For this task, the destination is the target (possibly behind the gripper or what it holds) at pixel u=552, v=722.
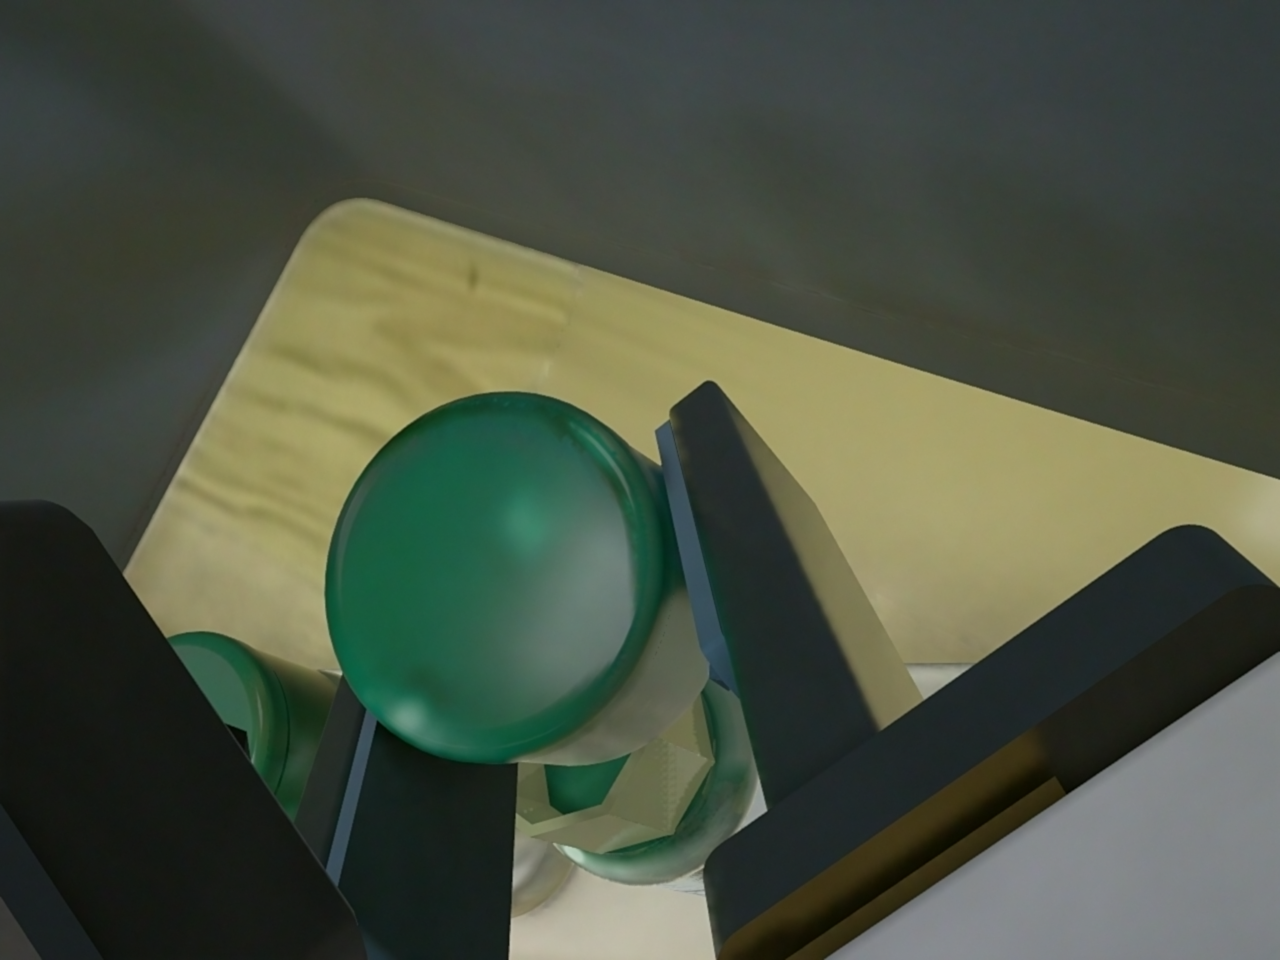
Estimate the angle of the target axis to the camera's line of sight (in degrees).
31
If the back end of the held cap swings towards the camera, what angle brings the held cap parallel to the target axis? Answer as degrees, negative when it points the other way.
-8
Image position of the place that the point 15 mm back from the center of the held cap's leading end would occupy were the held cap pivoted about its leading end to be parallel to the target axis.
(506, 563)
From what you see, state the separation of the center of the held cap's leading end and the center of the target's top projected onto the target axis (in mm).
29.2
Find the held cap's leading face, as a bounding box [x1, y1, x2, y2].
[436, 447, 730, 765]
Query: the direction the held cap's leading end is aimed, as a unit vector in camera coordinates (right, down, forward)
[0.35, 0.21, 0.91]
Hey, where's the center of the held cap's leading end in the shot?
(577, 602)
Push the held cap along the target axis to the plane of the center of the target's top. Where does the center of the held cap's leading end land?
(686, 662)
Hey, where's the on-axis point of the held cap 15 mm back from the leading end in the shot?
(517, 581)
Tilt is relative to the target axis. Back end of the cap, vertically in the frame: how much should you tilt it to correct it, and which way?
5°, up
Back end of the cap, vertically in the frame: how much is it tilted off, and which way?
5°, down
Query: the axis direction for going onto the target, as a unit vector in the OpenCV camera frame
[0.43, 0.33, 0.84]
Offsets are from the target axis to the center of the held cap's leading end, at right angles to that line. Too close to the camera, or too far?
Too close.
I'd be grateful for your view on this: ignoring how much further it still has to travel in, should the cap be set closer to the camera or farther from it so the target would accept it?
farther
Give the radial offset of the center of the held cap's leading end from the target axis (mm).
19.7
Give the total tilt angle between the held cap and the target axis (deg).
9
